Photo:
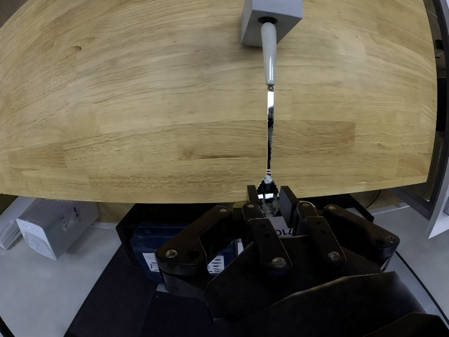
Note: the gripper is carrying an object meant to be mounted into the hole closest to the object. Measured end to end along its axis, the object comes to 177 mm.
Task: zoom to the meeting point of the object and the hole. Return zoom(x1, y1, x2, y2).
zoom(220, 0, 320, 100)
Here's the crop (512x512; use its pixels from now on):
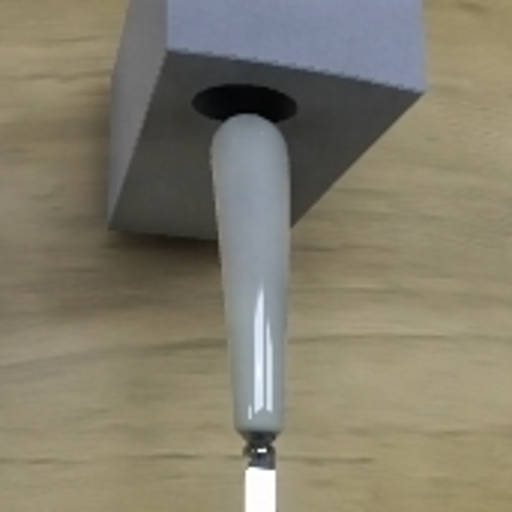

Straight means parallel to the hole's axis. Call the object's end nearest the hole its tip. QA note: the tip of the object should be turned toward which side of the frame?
Right

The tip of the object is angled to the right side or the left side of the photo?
It is angled to the left side.

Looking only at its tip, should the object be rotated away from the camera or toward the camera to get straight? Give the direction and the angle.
Toward the camera, 5.6°
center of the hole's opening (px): [244, 105]
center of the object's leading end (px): [247, 118]
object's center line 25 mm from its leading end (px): [254, 237]
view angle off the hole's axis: 64.3°
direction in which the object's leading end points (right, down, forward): [0.01, -0.98, -0.22]
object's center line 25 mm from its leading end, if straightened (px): [246, 242]
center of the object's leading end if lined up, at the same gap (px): [244, 121]
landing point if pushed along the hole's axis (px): [247, 101]
